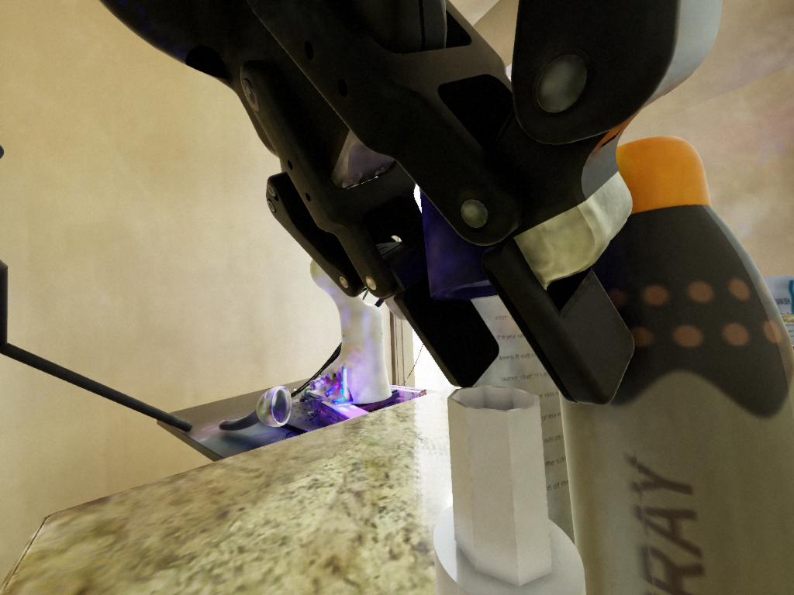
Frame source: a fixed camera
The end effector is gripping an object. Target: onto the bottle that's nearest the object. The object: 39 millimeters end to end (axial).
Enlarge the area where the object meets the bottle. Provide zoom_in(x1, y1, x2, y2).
zoom_in(380, 200, 670, 490)
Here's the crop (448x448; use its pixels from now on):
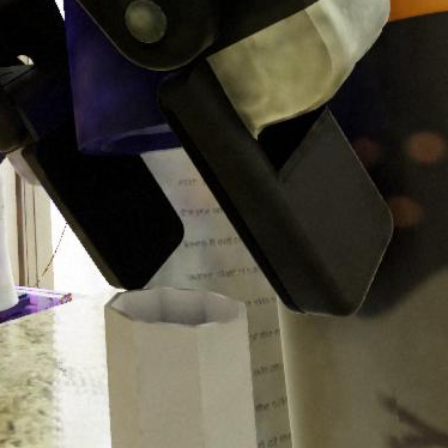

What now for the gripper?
Tilt the object's upper end 5° to the right and 4° toward the viewer, pivoting on its lower end. Move the object 1.9 mm to the left and 3.2 mm toward the viewer. Then push it straight on.
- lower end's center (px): (174, 139)
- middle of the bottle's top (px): (174, 304)
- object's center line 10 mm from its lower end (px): (166, 86)
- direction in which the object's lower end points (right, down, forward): [0.10, 0.98, -0.16]
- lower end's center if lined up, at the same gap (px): (163, 138)
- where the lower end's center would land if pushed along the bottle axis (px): (185, 299)
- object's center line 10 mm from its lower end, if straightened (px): (171, 85)
